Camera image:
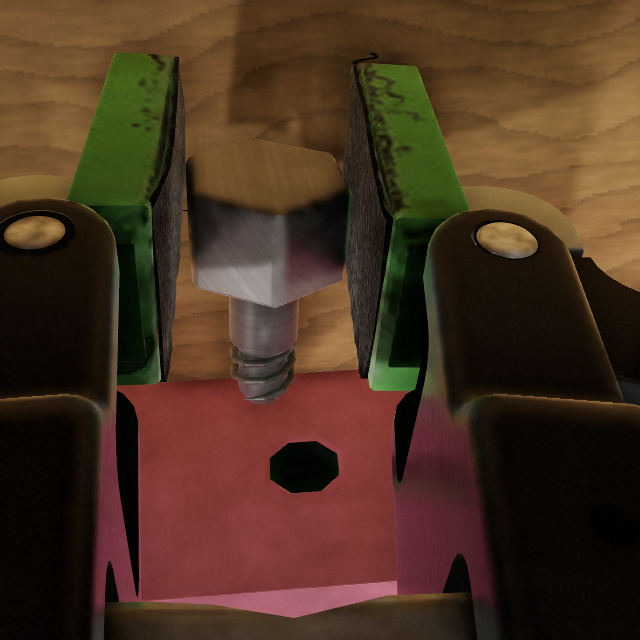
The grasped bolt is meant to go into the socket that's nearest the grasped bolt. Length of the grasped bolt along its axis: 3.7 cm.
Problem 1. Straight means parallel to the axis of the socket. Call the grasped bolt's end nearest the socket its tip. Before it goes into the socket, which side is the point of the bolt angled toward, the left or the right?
It's angled toward the left.
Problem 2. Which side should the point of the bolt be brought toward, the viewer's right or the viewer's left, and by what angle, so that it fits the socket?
The viewer's right, 5°
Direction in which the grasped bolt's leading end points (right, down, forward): [-0.06, 0.82, 0.57]
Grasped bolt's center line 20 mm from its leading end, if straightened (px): x=252, y=284
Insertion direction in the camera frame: [0.02, 0.82, 0.58]
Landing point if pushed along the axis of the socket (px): x=268, y=463
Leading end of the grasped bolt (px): x=262, y=394
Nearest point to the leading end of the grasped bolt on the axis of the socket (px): x=300, y=393
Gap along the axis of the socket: 15.1 mm
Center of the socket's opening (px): x=304, y=462
